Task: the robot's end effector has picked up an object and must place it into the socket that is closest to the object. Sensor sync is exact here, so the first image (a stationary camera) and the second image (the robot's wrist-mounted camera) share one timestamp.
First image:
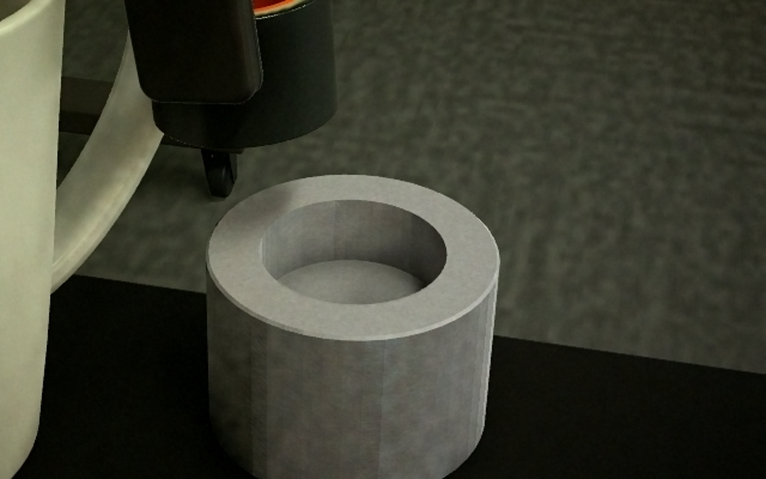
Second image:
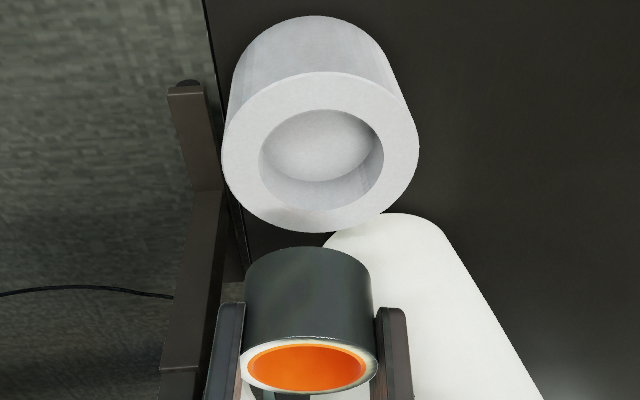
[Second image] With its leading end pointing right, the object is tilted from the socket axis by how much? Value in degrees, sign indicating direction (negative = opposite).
4.0
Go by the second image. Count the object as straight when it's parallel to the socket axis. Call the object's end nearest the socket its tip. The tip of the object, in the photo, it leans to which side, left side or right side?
right
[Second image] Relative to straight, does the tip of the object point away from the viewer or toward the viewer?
toward
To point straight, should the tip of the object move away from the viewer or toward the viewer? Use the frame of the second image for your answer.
away
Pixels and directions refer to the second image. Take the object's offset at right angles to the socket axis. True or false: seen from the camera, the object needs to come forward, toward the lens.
True
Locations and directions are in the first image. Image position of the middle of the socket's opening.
(353, 249)
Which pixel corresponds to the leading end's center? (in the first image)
(246, 109)
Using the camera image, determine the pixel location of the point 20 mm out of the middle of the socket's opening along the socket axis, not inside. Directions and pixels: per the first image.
(356, 162)
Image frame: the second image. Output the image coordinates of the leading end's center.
(307, 283)
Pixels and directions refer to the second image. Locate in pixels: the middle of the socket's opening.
(321, 164)
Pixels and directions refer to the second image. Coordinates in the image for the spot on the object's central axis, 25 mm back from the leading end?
(306, 369)
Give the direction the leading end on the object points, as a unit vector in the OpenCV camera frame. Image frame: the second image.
[-0.01, -0.74, 0.67]
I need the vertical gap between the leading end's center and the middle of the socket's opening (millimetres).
24.9 mm
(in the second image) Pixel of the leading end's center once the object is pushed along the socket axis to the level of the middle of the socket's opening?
(304, 222)
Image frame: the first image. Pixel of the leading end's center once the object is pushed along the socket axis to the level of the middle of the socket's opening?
(247, 217)
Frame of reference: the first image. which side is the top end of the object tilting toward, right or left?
left
